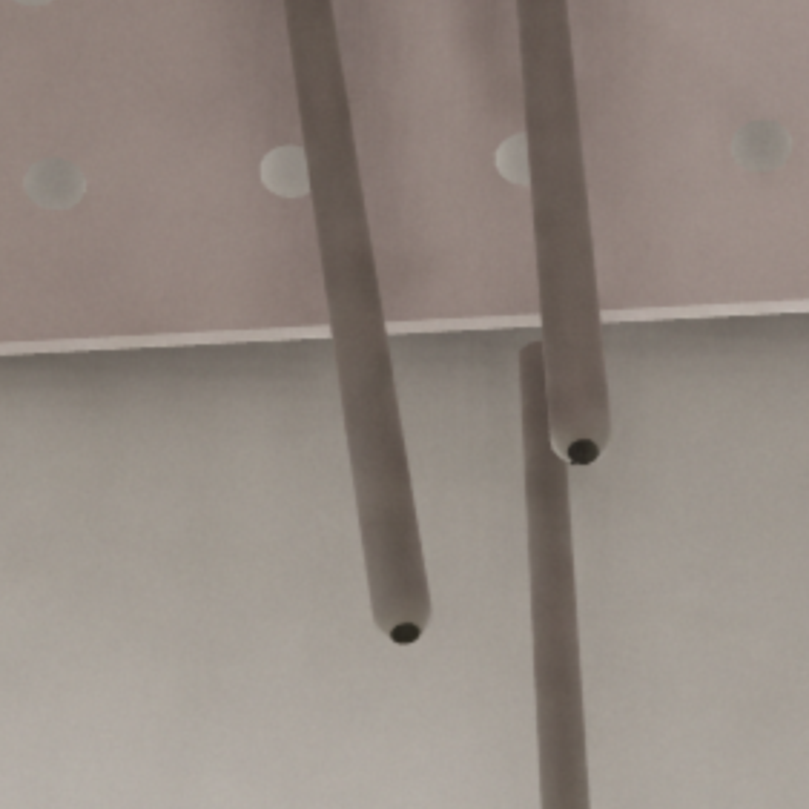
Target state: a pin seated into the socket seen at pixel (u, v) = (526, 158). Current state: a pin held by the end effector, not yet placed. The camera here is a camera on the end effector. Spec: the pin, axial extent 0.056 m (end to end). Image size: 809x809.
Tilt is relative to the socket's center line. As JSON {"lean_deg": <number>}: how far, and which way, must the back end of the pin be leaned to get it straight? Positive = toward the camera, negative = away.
{"lean_deg": 3}
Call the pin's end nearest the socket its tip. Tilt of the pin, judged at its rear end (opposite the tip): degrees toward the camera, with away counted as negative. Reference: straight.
-3°
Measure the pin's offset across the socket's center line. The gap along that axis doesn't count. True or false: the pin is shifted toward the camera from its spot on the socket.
False
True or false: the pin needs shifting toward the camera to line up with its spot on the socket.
True
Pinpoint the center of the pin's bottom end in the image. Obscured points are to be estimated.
(538, 348)
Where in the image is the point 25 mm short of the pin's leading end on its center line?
(564, 794)
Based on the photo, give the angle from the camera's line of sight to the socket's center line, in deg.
31°
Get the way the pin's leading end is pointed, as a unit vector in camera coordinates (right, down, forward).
[-0.03, -0.59, 0.81]
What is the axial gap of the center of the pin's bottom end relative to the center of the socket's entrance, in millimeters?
9 mm
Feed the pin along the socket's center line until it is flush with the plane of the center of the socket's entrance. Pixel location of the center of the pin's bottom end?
(529, 233)
